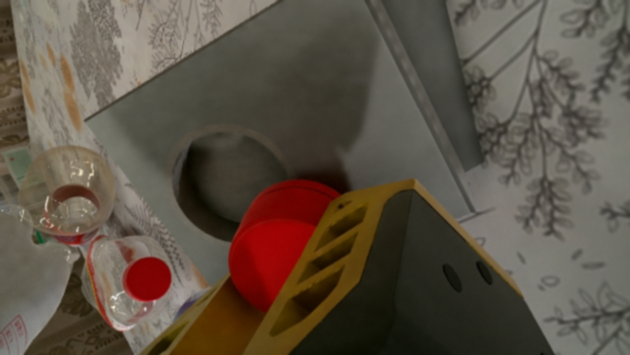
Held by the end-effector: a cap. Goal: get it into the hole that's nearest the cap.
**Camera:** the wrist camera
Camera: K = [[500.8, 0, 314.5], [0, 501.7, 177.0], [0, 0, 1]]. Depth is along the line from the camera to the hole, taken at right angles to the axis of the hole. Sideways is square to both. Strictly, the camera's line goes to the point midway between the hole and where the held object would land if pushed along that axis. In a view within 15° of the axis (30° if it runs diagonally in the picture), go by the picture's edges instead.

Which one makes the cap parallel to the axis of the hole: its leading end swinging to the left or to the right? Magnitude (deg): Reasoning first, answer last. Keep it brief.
Leading end at (303, 231)
10 mm back along its center line: (296, 255)
If it were straight, that would be at (296, 255)
The difference has a component of 0.2 px to the left
At about 4.28 px/mm, that's 0.2 / 4.28 = 0.0 mm
Its tail end leans asin(0.0 / 10) = 0° that way
So: 0 degrees
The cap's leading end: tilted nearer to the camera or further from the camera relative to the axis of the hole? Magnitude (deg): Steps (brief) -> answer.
Leading end at (303, 231)
10 mm back along its center line: (296, 255)
If it were straight, that would be at (296, 255)
The difference has a component of 0.2 px further from the camera
At about 3.49 px/mm, that's 0.2 / 3.49 = 0.1 mm
Its tail end leans asin(0.1 / 10) = 1° that way, so its leading end points nearer to the camera
So: Nearer, 1 degree
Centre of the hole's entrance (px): (232, 190)
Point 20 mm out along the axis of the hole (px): (205, 233)
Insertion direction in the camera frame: [0.15, -0.45, 0.88]
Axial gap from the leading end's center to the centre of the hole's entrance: 3.9 mm
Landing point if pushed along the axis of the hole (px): (306, 223)
